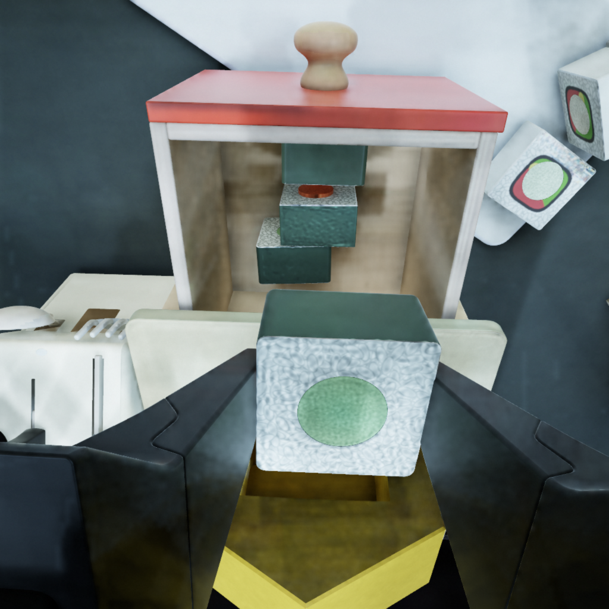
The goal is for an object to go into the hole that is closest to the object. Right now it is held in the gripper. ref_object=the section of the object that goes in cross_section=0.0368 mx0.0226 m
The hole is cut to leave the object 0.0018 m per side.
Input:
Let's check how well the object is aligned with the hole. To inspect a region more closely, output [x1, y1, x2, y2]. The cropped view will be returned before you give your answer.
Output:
[140, 229, 520, 609]
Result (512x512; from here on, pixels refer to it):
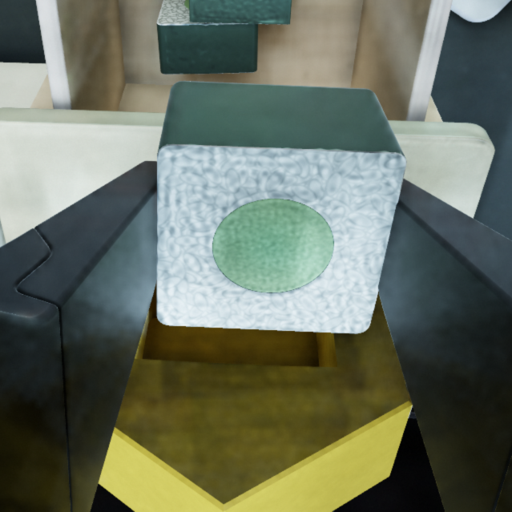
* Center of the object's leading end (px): [260, 286]
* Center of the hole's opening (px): [231, 306]
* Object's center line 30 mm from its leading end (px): [272, 149]
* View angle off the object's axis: 47°
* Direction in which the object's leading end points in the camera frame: [-0.04, 0.89, 0.45]
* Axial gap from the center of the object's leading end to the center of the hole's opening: 12 mm
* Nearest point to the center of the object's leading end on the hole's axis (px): [233, 265]
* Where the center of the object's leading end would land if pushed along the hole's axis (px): [257, 326]
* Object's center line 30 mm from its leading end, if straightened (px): [268, 161]
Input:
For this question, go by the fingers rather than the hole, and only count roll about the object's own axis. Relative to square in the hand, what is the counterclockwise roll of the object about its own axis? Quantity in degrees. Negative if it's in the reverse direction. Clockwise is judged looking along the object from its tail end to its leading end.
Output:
+1
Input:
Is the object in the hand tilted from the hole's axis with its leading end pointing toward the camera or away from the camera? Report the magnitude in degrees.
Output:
Toward, 7°
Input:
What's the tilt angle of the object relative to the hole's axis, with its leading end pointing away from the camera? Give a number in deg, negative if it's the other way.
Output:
-7
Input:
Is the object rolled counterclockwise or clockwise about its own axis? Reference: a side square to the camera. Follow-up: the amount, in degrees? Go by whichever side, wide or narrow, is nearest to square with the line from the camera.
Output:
Counterclockwise, 6°
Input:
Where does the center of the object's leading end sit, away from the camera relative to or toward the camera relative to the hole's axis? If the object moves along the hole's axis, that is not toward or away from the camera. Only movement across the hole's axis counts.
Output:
Toward
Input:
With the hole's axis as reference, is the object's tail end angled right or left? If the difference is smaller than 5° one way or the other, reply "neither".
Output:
neither
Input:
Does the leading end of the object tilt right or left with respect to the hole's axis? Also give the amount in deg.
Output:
Left, 1°
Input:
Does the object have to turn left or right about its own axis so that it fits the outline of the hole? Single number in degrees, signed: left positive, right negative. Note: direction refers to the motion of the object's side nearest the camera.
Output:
+2
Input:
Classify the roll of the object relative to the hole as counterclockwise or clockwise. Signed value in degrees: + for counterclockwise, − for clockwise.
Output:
+2
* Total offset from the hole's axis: 7 mm
